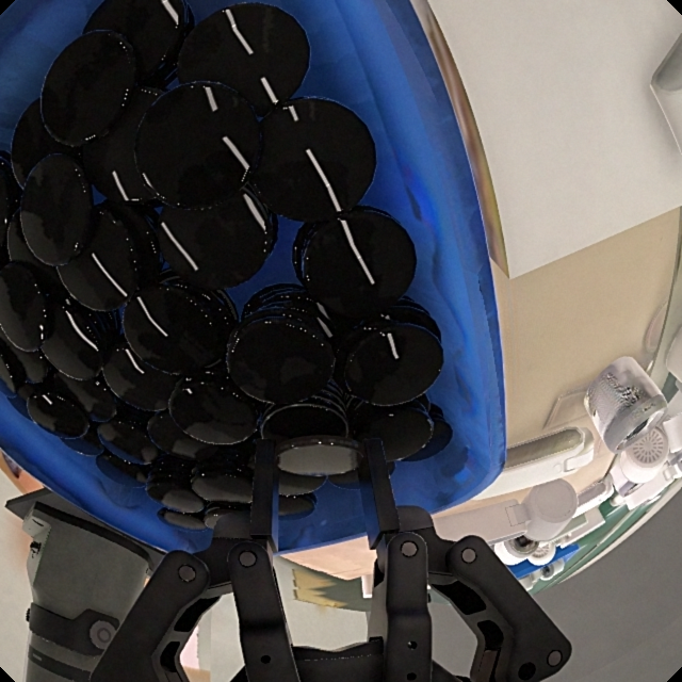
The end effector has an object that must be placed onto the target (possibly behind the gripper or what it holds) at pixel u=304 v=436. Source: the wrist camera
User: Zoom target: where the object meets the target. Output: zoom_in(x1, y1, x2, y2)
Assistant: zoom_in(220, 340, 420, 540)
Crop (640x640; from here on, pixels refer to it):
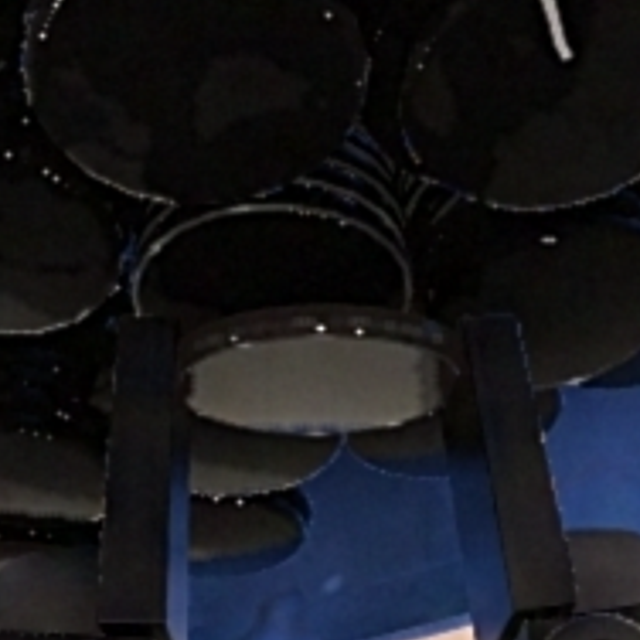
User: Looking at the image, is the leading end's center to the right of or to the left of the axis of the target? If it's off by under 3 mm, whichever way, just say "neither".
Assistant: right
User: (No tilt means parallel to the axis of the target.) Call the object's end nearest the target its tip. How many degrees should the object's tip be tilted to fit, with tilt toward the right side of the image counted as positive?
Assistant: -2°
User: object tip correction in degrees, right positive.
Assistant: -2
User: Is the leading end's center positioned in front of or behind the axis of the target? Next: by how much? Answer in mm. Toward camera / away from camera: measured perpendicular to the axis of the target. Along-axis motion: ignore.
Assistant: in front, 0.4 mm
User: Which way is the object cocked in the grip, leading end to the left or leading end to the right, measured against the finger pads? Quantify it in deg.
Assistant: Can't tell exactly from this view: somewhere between 19° left and 9° right. A closer look or another angle would help.
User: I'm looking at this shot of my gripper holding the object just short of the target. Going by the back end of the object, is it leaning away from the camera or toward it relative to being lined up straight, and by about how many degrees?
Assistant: Away from the camera, 13°
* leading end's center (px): [318, 365]
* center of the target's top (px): [272, 308]
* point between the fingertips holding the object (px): [317, 359]
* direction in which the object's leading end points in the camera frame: [-0.06, -0.75, 0.66]
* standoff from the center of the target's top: 9.5 mm
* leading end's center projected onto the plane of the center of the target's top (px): [314, 305]
